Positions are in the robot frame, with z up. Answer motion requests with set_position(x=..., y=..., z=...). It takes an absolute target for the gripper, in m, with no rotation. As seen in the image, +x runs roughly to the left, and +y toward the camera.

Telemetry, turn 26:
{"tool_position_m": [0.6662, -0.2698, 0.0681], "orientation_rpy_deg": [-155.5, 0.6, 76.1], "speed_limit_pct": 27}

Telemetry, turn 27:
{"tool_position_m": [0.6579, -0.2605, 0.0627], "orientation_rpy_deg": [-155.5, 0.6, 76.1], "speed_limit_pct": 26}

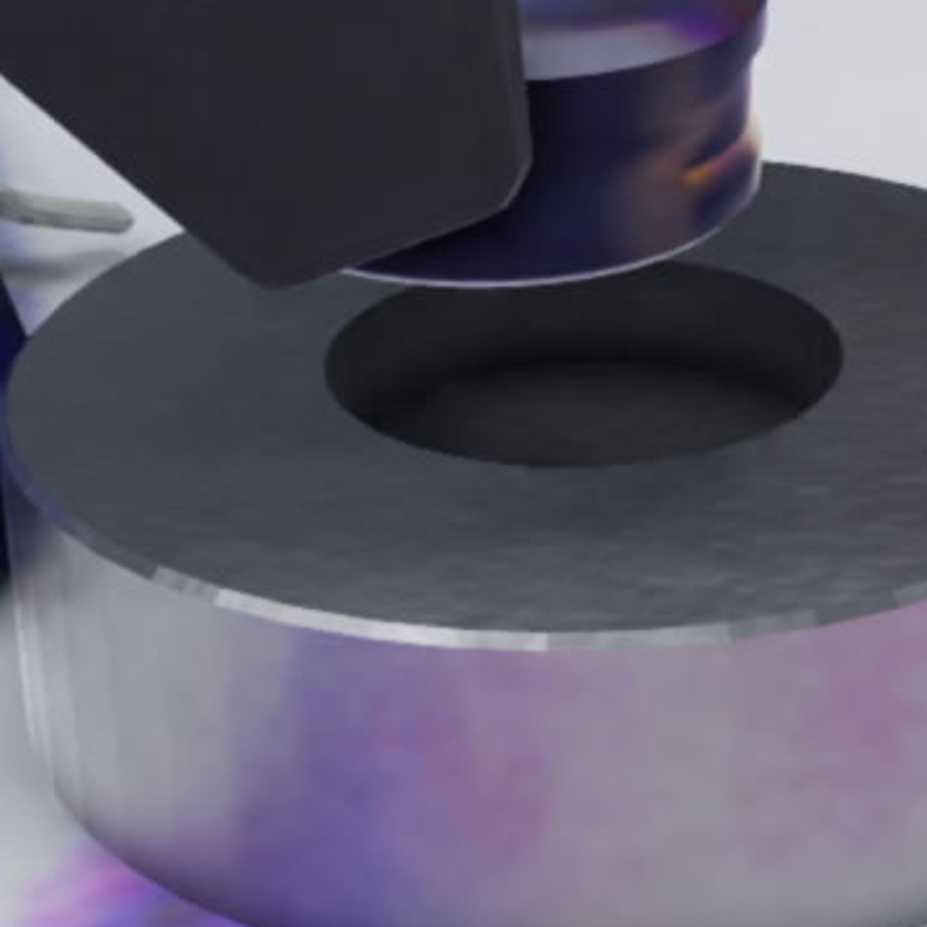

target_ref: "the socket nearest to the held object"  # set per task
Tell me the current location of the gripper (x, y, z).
[0.6579, -0.2605, 0.0627]
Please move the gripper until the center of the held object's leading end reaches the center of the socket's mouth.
set_position(x=0.6541, y=-0.2729, z=0.0480)
